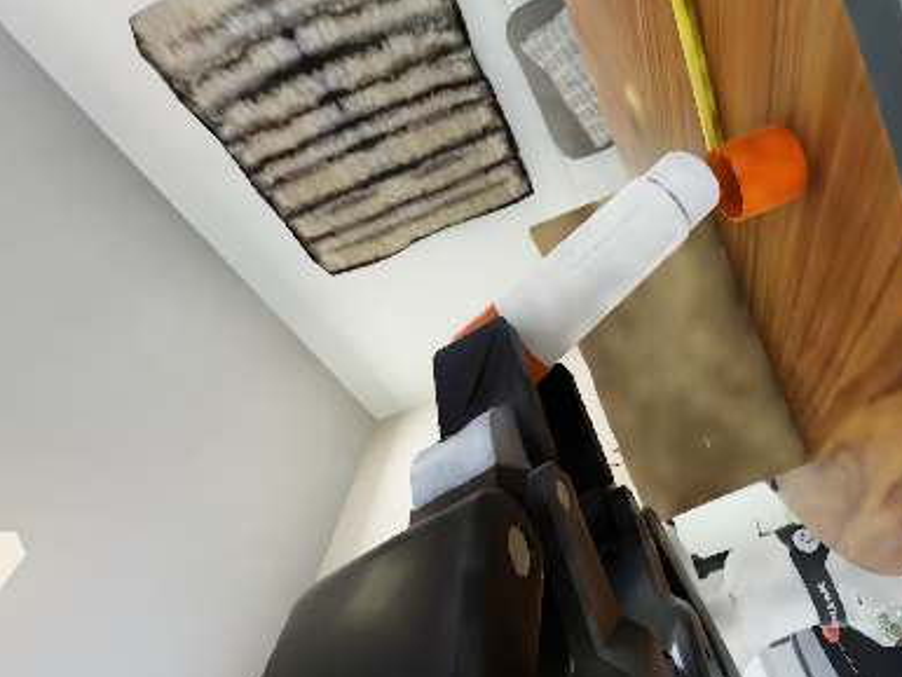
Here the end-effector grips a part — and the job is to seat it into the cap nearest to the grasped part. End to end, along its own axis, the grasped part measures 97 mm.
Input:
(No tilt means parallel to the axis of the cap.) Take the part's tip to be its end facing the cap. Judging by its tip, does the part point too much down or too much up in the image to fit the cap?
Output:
up
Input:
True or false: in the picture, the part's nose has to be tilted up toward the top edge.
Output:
False
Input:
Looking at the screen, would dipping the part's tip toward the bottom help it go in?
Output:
Yes
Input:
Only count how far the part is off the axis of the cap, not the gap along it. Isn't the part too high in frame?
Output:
Yes
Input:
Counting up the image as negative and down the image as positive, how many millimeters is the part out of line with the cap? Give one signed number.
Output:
-6.7 mm
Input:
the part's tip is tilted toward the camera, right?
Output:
no
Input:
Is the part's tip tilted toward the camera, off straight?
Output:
No.
